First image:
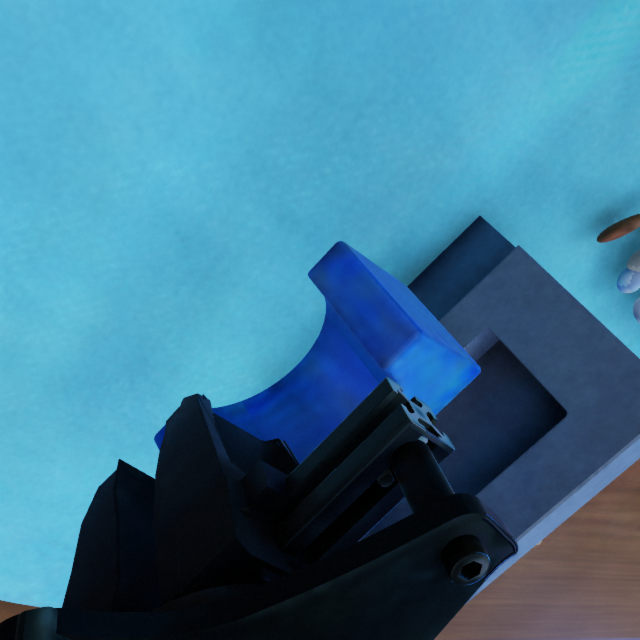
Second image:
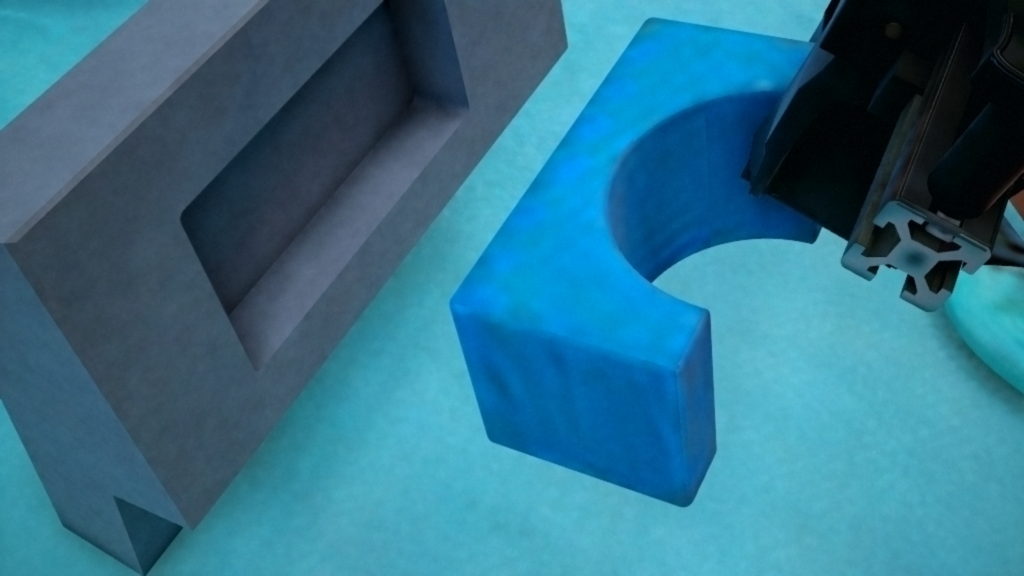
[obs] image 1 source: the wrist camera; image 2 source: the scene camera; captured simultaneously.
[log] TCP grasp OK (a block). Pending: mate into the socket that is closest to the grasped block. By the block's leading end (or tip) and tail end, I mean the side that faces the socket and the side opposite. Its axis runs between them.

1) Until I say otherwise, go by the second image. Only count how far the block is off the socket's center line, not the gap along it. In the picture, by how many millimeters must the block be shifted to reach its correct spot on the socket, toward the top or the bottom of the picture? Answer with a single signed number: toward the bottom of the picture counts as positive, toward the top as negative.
-1.2 mm

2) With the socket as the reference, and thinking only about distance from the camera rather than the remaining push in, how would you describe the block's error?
Further from the camera than the target

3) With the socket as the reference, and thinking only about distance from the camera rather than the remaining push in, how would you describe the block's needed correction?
Closer to the camera

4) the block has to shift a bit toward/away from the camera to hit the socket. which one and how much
toward, 7.1 mm
